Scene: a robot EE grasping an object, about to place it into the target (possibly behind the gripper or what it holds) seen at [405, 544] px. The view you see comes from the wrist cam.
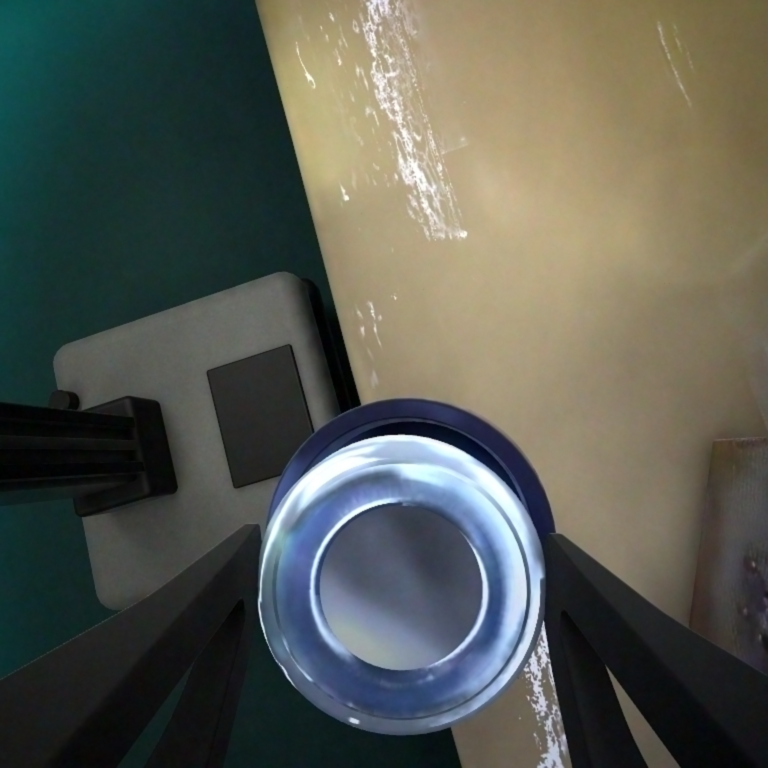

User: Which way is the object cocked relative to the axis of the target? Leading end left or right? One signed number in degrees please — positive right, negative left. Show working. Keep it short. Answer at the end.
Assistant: Leading end at (400, 566)
10 mm back along its center line: (400, 580)
If it were straight, that would be at (394, 576)
The difference has a component of 6.1 px right
At about 4.73 px/mm, that's 6.1 / 4.73 = 1.3 mm
Its tail end leans asin(1.3 / 10) = 7° that way, so its leading end points left
Answer: -7
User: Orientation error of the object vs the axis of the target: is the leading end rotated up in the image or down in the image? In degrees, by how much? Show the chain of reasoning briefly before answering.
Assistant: Leading end at (400, 566)
10 mm back along its center line: (400, 580)
If it were straight, that would be at (394, 576)
The difference has a component of 4.2 px down in the image
At about 4.94 px/mm, that's 4.2 / 4.94 = 0.9 mm
Its tail end leans asin(0.9 / 10) = 5° that way, so its leading end points up in the image
Answer: 5° up
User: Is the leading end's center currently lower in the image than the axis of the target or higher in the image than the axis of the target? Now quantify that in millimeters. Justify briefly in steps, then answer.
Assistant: Leading end at (400, 566), target at (405, 544)
Gap along the axis ≈ 8.3 mm
Pushed straight in, it lands at (404, 559)
Its miss has a component of 14.9 px down in the image
Scale that way ≈ 4.24 px/mm
Offset = 14.9 / 4.24 = 3.5 mm
Answer: 3.5 mm lower
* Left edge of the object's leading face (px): (269, 567)
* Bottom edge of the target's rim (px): (405, 680)
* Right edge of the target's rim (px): (537, 548)
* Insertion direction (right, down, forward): [0.15, 0.12, 0.98]
